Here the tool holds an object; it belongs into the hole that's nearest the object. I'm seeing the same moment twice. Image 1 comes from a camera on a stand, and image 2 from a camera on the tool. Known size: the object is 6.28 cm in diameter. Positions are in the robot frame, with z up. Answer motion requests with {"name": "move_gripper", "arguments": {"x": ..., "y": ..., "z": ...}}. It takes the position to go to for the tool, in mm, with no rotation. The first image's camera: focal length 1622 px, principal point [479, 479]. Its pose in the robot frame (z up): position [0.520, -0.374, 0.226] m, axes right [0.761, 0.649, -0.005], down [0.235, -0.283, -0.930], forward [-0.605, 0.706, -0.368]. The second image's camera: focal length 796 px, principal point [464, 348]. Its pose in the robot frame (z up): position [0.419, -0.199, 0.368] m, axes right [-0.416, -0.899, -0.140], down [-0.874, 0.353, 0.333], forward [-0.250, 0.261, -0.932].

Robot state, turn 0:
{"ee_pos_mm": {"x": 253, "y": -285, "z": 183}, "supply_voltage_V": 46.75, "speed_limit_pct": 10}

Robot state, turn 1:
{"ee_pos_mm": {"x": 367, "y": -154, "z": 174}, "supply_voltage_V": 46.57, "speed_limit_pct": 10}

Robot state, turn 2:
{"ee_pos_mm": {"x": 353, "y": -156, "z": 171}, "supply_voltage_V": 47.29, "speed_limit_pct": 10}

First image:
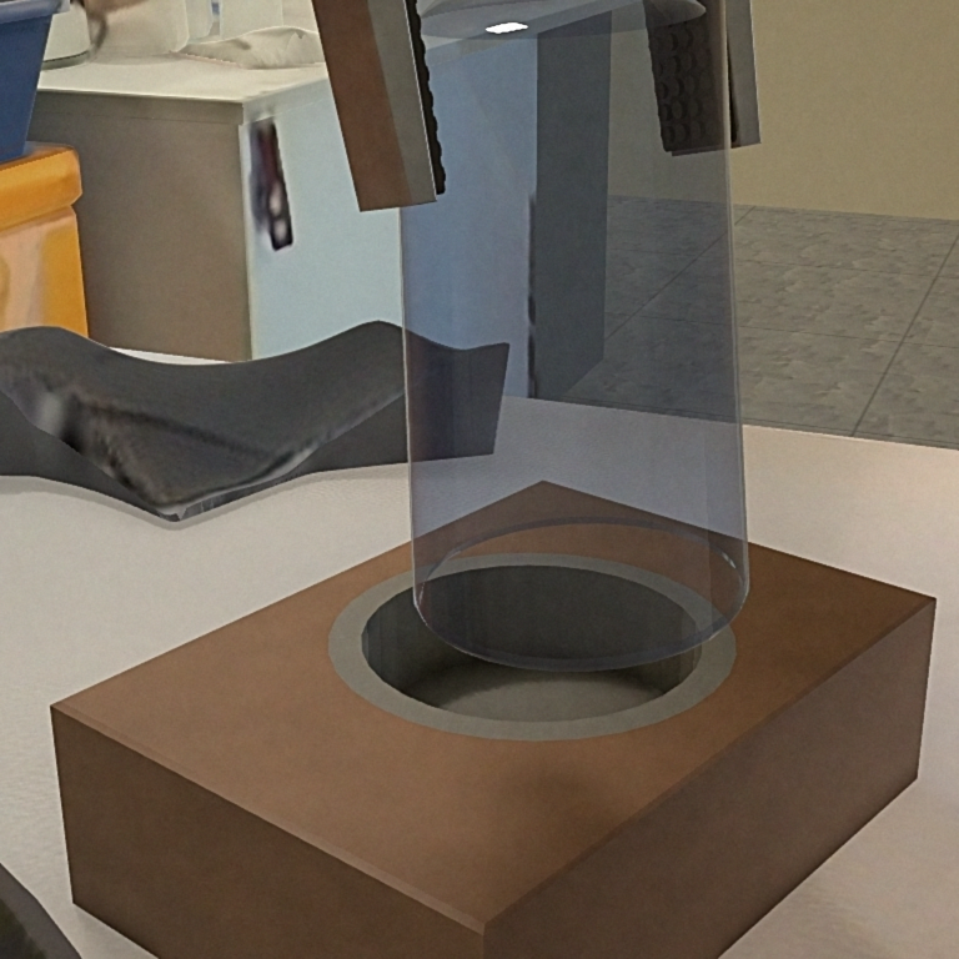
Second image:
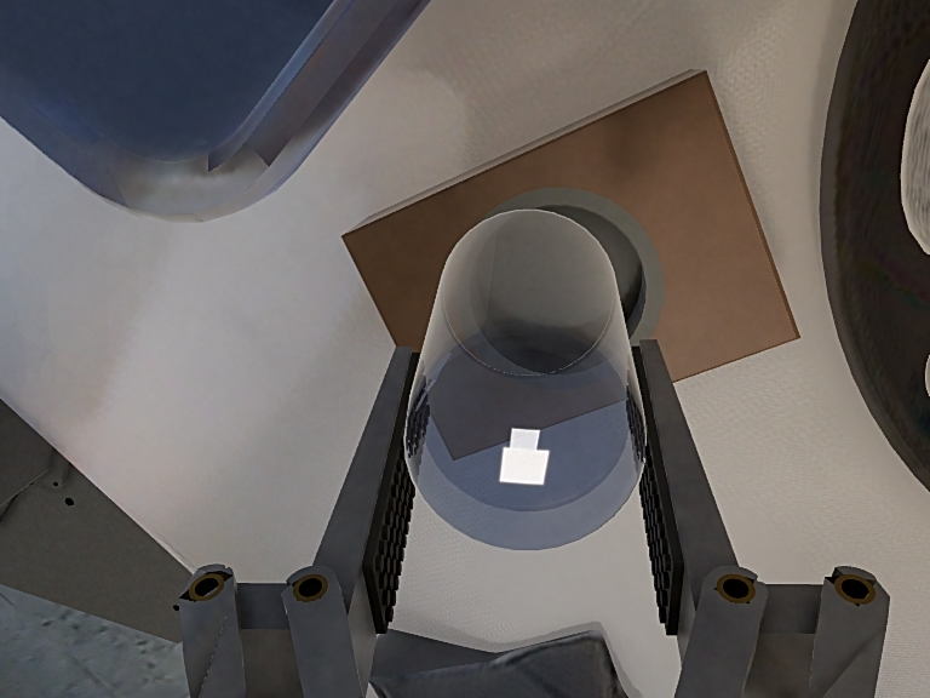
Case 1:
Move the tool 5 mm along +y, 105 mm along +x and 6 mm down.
{"name": "move_gripper", "arguments": {"x": 458, "y": -151, "z": 165}}
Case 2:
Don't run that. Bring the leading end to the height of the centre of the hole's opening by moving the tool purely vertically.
{"name": "move_gripper", "arguments": {"x": 353, "y": -156, "z": 164}}
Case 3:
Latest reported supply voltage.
47.29 V
